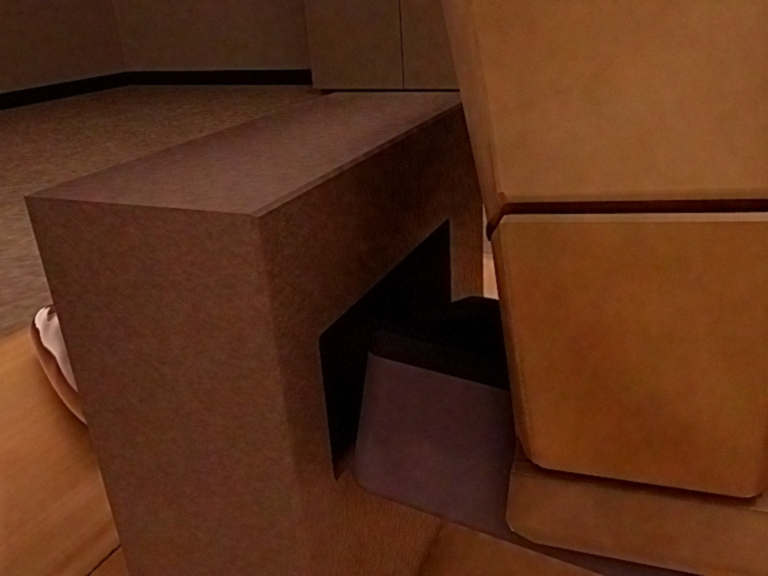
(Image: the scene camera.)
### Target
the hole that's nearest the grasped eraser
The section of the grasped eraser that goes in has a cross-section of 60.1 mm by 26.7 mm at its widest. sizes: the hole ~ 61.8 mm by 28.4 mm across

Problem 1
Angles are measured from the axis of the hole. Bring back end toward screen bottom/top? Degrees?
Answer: Toward screen top, 4°
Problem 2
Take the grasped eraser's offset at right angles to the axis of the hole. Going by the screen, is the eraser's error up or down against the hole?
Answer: The error is down on the screen.
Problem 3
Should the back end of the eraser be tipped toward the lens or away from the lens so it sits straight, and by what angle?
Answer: Toward the lens, 2°
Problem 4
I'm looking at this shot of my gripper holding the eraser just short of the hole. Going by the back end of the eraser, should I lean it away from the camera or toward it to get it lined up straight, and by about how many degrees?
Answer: Toward the camera, 2°
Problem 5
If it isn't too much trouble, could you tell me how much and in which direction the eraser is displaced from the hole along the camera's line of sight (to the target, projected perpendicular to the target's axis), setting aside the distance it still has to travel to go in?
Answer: 1.6 mm away from the camera
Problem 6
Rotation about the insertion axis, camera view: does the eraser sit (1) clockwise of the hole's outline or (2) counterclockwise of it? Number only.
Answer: 1
